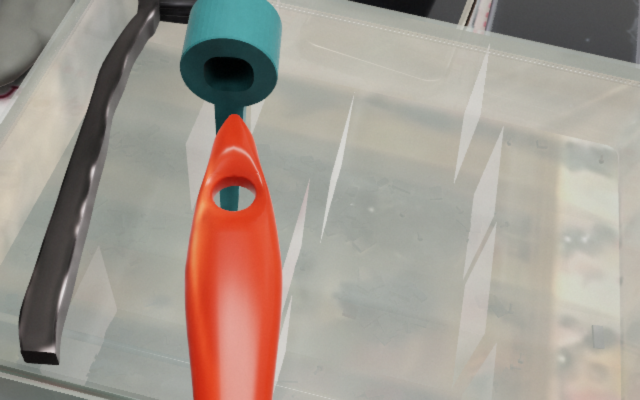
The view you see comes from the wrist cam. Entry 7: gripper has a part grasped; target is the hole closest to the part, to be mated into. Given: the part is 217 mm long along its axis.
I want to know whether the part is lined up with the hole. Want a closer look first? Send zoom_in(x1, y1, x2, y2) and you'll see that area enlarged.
zoom_in(140, 30, 350, 240)
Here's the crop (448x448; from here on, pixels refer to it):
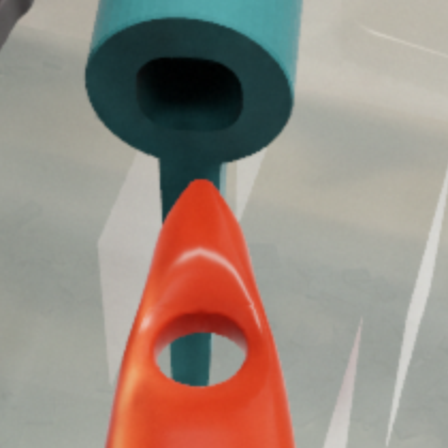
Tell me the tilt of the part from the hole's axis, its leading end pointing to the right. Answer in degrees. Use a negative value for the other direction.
-5
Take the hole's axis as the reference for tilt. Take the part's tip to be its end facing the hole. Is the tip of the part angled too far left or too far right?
Too far left
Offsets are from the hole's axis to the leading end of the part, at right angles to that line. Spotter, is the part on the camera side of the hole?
No
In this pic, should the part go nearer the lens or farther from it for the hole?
Nearer
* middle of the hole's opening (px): (189, 95)
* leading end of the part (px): (202, 188)
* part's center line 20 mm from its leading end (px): (201, 313)
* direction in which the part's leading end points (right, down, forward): [-0.06, -0.81, 0.58]
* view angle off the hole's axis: 46°
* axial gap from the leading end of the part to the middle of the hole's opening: 4.6 mm
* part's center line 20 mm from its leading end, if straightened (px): (185, 314)
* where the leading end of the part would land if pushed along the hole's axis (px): (205, 161)
